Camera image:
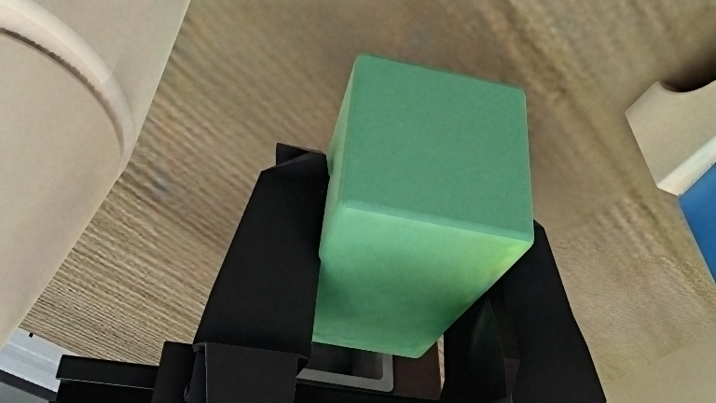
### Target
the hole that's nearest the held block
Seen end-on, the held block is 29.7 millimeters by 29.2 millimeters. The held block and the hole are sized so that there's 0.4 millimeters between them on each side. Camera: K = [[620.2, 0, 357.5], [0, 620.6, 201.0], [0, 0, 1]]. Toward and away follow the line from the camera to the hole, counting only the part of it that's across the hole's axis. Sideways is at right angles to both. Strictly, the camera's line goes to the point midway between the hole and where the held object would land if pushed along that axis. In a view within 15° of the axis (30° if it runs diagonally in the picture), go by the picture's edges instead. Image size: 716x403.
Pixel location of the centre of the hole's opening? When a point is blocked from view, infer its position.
(329, 320)

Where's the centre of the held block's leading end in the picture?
(361, 287)

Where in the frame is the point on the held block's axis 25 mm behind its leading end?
(389, 238)

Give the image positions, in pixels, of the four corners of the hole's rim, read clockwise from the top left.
(281, 264), (381, 284), (383, 380), (269, 362)

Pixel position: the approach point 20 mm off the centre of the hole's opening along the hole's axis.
(351, 279)

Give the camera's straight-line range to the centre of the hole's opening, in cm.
17.2 cm

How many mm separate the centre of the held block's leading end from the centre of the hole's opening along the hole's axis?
30.3 mm

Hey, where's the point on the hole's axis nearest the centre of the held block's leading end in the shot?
(363, 255)

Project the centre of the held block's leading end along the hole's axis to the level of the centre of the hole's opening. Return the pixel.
(326, 350)

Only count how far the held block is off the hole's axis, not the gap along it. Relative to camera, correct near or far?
Far

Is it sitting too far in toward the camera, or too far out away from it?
Too far in toward the camera

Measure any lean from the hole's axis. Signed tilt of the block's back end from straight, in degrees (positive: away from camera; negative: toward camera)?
-13°

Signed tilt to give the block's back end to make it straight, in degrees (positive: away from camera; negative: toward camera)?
+13°

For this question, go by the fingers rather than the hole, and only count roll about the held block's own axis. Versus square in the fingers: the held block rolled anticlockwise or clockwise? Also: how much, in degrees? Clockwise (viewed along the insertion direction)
clockwise, 1°

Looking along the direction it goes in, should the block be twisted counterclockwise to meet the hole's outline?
Yes.

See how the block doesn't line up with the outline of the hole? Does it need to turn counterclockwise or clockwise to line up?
counterclockwise
